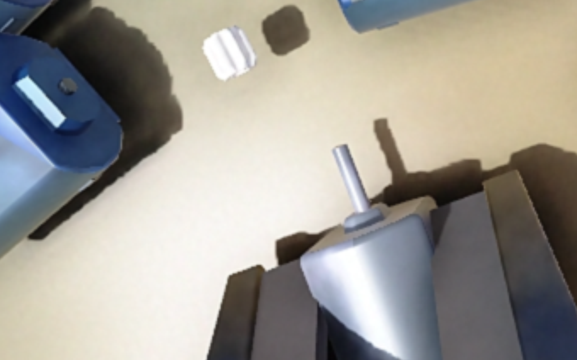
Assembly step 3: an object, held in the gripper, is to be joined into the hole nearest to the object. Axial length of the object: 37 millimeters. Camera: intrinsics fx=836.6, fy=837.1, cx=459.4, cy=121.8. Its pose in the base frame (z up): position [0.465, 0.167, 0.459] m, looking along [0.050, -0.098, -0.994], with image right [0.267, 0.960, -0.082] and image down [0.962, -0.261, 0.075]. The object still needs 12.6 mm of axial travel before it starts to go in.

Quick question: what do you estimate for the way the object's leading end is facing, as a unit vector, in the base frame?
[-1.00, -0.09, -0.01]
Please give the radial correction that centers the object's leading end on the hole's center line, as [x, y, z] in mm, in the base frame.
[1.2, -5.9, 1.4]
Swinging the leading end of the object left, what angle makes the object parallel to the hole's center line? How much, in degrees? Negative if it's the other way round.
6
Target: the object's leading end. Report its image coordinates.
(338, 145)
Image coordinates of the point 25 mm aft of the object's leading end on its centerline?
(414, 342)
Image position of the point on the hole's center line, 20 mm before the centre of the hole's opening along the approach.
(320, 226)
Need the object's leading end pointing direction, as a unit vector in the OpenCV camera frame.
[-0.36, -0.93, -0.03]
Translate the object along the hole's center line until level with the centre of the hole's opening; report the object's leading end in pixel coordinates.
(288, 49)
